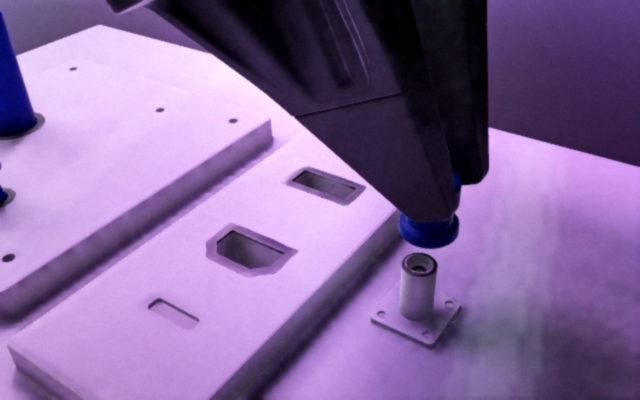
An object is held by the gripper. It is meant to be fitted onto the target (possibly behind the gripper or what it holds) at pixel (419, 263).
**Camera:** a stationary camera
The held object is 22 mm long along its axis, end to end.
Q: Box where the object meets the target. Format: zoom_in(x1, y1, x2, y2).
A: zoom_in(360, 190, 490, 320)
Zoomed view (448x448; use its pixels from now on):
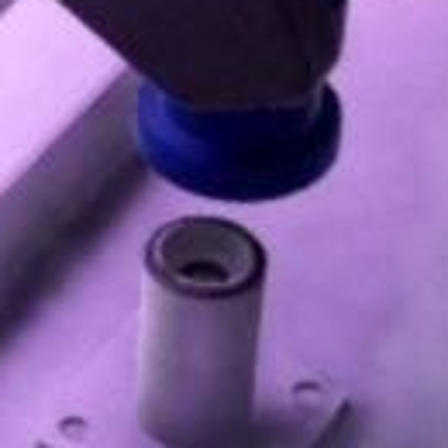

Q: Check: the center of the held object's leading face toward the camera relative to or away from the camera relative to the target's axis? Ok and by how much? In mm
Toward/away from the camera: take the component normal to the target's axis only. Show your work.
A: Bottom at (235, 141), target at (205, 252)
Gap along the axis ≈ 2.8 mm
Pushed straight on, it lands at (233, 172)
Its miss has a component of 81.7 px away from the camera
Scale that way ≈ 9.06 px/mm
Offset = 81.7 / 9.06 = 9.0 mm
=> Away, 9.0 mm

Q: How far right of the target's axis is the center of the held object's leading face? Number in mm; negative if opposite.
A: 1.5

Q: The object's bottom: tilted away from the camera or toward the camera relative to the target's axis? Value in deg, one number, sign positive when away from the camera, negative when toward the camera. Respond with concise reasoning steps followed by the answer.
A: If it were straight, the object would be seen about 53° from end-on
It's seen about 51° from end-on
Its top leans 53 - 51 = 2° toward the camera, so its bottom points away from the camera
=> 2

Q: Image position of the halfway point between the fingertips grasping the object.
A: (307, 27)

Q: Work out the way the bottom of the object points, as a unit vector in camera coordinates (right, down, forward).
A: [0.04, 0.80, 0.59]

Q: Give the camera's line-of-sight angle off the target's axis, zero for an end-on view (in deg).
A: 50 deg

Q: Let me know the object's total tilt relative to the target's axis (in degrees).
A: 2 deg
